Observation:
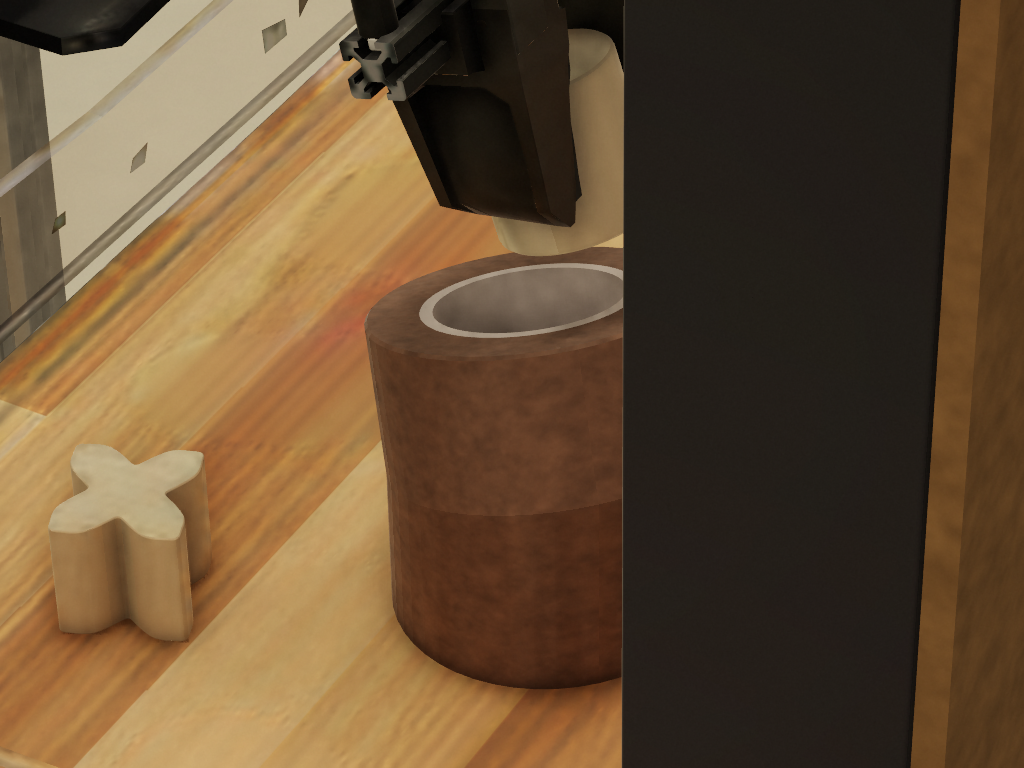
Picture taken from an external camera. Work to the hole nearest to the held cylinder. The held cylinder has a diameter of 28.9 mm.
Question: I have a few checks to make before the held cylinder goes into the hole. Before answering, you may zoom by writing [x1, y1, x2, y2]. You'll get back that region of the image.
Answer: [260, 0, 760, 500]
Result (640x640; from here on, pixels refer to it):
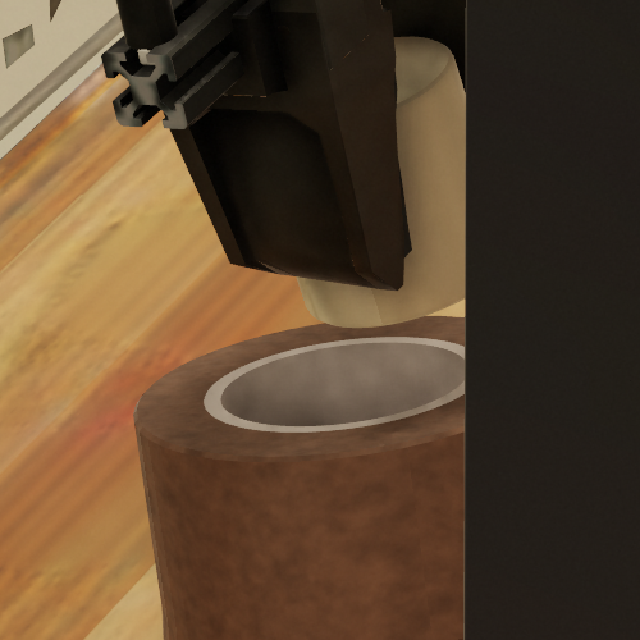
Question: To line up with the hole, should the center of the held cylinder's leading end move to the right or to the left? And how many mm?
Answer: Left, 11 mm
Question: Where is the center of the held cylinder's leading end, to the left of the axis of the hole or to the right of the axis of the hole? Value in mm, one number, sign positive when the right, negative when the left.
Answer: 11
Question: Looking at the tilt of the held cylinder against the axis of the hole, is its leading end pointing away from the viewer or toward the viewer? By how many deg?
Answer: Away, 6 deg
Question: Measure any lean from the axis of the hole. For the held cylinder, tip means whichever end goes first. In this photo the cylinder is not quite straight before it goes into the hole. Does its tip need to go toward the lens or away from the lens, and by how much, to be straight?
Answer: Toward the lens, 6°
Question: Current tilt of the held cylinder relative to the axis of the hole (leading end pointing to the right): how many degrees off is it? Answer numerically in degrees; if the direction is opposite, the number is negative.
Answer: 9
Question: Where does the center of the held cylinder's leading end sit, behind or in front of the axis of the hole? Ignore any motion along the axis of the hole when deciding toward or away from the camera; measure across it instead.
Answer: In front
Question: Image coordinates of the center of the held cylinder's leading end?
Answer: (409, 279)
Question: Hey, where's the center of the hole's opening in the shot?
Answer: (344, 383)
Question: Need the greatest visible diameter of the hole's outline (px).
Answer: 250 px
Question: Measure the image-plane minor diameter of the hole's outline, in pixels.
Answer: 77 px
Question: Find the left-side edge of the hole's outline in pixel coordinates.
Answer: (220, 399)
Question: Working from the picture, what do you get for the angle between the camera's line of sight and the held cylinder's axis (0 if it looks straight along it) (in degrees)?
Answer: 67 deg
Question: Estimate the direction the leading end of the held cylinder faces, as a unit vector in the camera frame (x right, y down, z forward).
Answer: [0.28, 0.86, 0.42]
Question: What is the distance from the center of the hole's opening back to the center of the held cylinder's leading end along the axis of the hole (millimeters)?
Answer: 16 mm
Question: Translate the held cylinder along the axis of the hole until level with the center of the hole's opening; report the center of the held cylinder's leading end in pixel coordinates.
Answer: (423, 390)
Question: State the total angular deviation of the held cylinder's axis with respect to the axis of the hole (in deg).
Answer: 11 deg
